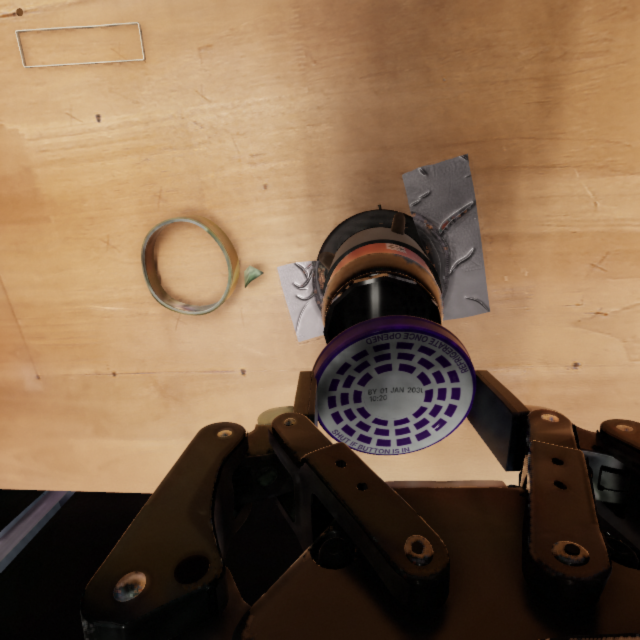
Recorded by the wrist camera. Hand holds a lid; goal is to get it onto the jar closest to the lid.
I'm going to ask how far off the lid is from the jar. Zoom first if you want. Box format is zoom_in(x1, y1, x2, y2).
zoom_in(180, 160, 530, 510)
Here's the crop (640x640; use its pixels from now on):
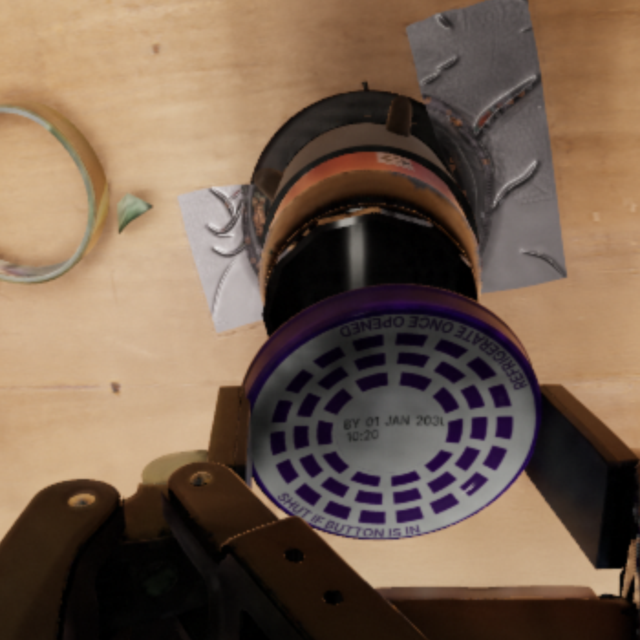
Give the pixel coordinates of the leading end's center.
(384, 411)
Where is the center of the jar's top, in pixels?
(369, 318)
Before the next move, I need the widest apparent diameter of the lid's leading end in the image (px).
299 px
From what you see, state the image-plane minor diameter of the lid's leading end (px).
232 px
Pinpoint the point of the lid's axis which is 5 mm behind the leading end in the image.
(388, 426)
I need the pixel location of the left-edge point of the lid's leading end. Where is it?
(239, 428)
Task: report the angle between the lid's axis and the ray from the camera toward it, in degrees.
39.7°
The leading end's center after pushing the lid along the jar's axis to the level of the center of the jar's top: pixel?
(378, 341)
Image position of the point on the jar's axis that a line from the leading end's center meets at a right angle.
(373, 384)
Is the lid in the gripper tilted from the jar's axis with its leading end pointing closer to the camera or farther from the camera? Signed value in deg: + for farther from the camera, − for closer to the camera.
-10.7
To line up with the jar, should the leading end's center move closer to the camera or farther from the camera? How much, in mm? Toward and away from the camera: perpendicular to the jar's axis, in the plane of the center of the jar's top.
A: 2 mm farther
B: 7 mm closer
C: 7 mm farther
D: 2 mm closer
B
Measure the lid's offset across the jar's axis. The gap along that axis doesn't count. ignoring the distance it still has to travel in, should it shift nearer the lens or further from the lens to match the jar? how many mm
nearer the lens, 7 mm
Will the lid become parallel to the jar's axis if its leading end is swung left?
no
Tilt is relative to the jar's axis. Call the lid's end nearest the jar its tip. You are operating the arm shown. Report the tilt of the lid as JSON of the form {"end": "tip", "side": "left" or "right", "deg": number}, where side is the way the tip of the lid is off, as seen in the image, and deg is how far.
{"end": "tip", "side": "left", "deg": 6.0}
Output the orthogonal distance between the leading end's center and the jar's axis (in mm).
7 mm
